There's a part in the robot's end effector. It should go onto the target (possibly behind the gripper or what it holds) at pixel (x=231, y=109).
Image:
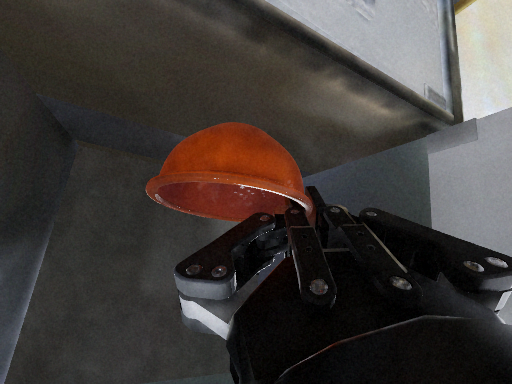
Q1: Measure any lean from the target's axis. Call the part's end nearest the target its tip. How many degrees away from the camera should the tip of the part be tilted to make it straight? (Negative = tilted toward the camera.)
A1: -5°

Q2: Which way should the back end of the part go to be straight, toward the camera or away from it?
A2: Away from the camera, by 5°.

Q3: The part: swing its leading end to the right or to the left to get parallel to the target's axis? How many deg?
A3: 1 degree right

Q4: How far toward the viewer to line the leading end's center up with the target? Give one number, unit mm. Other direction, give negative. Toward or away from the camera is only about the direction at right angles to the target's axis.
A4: +8

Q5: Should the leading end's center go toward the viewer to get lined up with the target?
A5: Yes

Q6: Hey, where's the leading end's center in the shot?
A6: [239, 140]

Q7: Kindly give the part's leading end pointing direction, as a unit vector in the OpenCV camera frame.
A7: [0.09, -0.95, 0.30]

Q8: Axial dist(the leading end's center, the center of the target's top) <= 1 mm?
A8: No

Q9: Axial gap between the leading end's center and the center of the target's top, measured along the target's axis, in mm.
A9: 20 mm

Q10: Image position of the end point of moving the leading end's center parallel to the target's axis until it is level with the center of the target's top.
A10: [243, 117]

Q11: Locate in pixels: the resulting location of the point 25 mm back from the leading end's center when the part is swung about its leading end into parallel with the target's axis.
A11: [235, 171]

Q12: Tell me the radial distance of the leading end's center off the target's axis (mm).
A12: 12
